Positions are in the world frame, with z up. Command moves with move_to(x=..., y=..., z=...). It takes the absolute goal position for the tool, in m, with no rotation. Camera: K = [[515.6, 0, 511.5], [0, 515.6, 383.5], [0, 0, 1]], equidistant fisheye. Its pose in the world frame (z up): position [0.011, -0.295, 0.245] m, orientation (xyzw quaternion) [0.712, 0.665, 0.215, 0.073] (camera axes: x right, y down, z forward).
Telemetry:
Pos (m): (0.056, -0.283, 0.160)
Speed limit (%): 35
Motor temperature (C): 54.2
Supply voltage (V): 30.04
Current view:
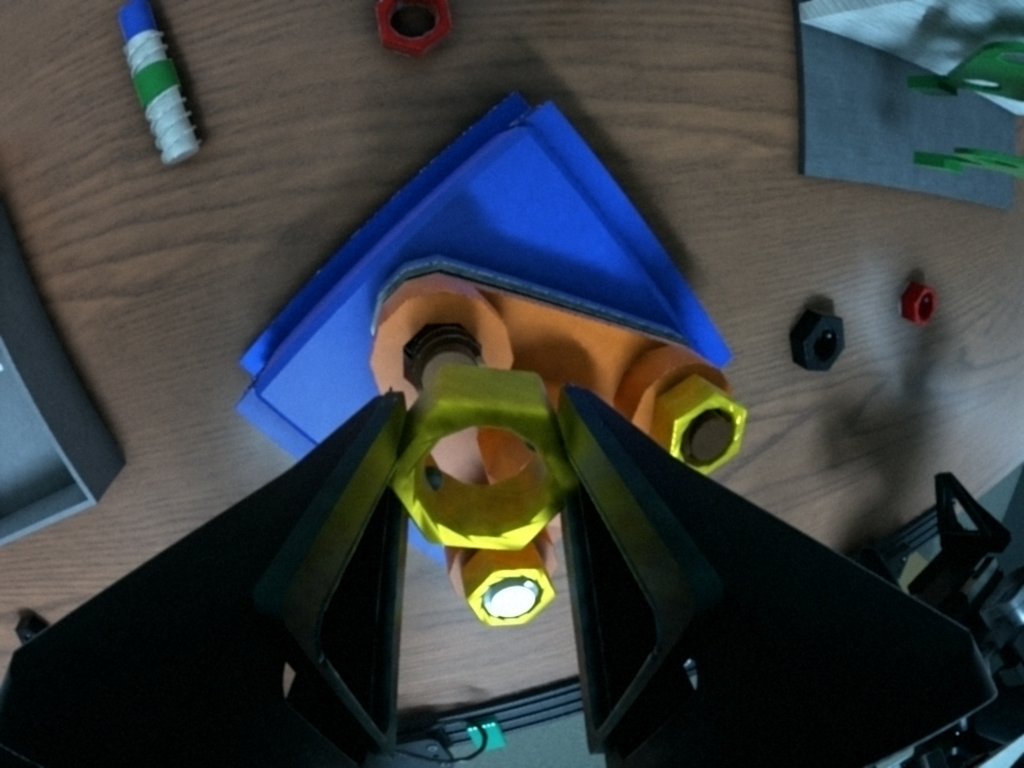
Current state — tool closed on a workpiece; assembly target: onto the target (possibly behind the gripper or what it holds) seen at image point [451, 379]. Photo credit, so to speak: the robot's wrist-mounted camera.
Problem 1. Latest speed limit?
35%
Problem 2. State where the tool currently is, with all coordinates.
(0.056, -0.283, 0.160)
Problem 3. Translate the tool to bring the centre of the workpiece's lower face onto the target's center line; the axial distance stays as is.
move_to(x=0.060, y=-0.285, z=0.160)
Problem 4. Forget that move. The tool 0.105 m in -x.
move_to(x=-0.049, y=-0.283, z=0.160)
